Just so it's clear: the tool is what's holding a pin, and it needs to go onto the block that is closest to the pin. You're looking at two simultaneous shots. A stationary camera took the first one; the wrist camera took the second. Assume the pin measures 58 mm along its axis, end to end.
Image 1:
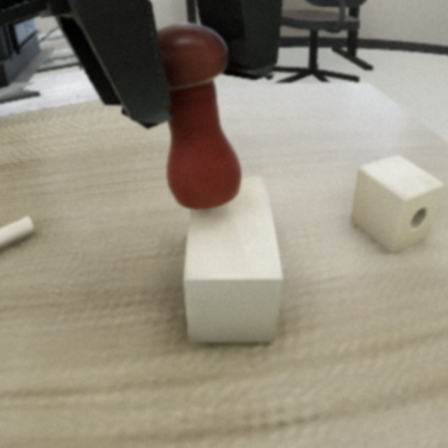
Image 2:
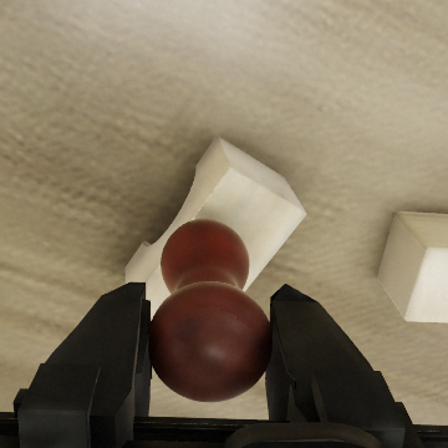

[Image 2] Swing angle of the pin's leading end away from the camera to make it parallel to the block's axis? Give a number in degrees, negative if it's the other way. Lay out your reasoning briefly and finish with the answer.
Leading end at [204, 253]
50 mm back along its center line: [210, 349]
If it were straight, that would be at [229, 365]
The difference has a component of 18.5 px toward the camera
At about 3.58 px/mm, that's 18.5 / 3.58 = 5.2 mm
Its back end leans asin(5.2 / 50) = 6° that way, so its leading end points away from the camera
Answer: -6

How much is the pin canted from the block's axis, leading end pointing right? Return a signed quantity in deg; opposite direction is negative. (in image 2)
4

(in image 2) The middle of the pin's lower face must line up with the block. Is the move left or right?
right

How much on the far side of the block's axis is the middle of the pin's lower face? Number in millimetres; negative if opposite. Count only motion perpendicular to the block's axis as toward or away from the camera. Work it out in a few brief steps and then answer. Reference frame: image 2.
Image 2: leading end at [204, 253], block at [213, 266]
Image 1: leading end at [207, 192], block at [231, 218]
Let g be the gap along the axis, d the offset away from image 2's camera, and s the offset to the right in image 2
s ≈ -1.7 mm
In image 2 it looks -4.2 mm out along the axis: 0.52 g + 0.85 d + 0.01 s = -4.2
In image 1 it looks 9.1 mm out along the axis: 0.82 g - 0.39 d + 0.42 s = 9.1
Solving: g = 7.5 mm, d = -9.5 mm
Answer: -9.5
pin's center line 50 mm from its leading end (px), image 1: [179, 49]
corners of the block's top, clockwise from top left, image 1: [192, 176], [265, 175], [283, 278], [182, 279]
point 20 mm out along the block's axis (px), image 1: [230, 167]
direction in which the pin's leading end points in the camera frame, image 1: [0.20, 0.77, 0.61]
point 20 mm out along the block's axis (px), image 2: [221, 301]
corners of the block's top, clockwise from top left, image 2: [230, 166], [308, 214], [198, 351], [123, 315]
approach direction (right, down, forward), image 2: [-0.08, -0.45, 0.89]
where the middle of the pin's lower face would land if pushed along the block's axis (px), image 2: [201, 241]
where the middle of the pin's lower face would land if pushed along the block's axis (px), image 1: [208, 210]
